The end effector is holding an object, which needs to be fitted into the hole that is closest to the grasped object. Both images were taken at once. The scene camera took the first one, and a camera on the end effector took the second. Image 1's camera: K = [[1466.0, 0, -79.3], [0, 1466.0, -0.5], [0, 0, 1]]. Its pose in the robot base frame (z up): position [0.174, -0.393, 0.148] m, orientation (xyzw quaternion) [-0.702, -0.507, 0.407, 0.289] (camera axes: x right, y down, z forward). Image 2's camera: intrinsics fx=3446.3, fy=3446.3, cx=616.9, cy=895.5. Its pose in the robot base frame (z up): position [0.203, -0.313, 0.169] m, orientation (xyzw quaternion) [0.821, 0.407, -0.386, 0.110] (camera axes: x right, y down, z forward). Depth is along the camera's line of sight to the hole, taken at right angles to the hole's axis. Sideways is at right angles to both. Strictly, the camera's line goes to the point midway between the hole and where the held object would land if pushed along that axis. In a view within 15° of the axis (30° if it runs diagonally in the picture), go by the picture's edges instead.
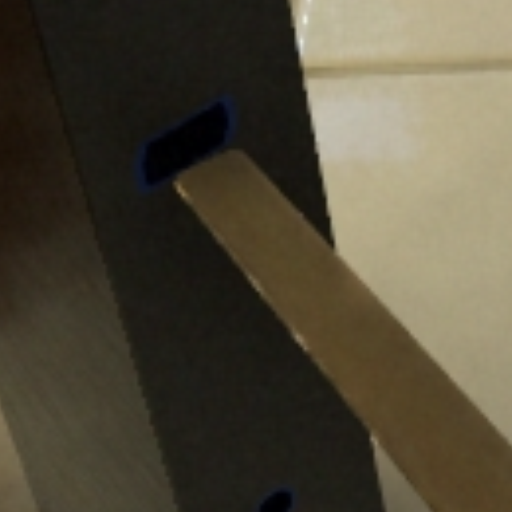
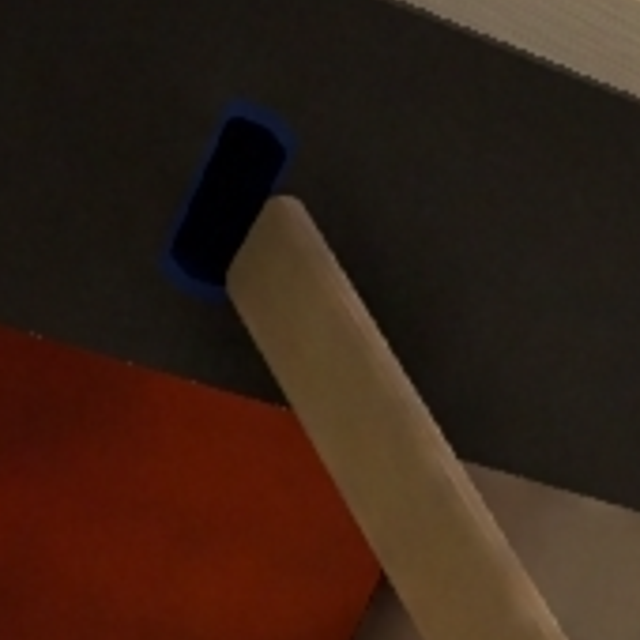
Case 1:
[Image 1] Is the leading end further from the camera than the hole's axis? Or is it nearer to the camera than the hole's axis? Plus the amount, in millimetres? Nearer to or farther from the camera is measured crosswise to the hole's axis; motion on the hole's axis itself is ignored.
0 mm
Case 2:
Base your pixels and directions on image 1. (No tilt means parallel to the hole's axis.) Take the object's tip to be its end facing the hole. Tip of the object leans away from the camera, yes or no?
Yes
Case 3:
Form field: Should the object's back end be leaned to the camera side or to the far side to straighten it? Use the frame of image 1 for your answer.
The back end should be leaned 8° to the far side.
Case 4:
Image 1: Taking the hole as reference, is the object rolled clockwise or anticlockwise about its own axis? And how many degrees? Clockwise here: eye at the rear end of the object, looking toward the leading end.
2 deg anticlockwise
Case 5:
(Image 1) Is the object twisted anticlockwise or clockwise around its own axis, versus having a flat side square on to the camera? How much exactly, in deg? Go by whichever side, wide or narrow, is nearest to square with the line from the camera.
16 deg clockwise
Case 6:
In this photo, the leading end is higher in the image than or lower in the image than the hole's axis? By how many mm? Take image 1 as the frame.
0 mm
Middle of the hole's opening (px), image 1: (186, 144)
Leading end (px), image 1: (207, 167)
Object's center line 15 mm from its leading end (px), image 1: (305, 292)
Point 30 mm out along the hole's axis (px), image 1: (505, 380)
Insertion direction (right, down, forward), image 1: [-0.44, -0.35, 0.82]
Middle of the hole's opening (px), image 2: (228, 203)
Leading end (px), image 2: (258, 238)
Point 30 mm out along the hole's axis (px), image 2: (583, 497)
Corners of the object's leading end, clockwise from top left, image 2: (274, 185), (299, 193), (243, 290), (218, 283)
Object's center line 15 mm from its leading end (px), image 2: (378, 444)
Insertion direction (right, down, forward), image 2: [-0.53, -0.51, 0.67]
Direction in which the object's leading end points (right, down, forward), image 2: [-0.39, -0.68, 0.61]
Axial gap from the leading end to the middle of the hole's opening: 3 mm
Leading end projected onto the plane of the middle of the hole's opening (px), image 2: (226, 211)
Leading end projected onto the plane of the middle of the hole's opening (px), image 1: (181, 148)
